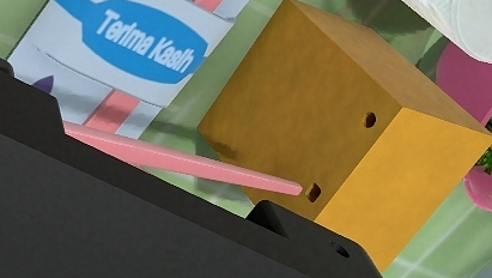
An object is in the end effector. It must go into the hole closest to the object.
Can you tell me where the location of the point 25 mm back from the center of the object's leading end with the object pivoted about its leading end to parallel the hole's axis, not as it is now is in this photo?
[232, 173]
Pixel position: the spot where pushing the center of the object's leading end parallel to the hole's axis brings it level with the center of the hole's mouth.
[322, 195]
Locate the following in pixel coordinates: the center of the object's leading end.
[296, 189]
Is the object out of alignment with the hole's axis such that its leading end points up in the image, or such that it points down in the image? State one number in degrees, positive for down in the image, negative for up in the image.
0
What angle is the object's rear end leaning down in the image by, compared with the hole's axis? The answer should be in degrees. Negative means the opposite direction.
0
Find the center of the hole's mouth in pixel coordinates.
[313, 192]
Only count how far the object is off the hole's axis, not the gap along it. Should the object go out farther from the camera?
Yes
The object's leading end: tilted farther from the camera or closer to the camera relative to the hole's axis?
farther
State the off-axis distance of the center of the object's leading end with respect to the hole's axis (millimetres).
3.5
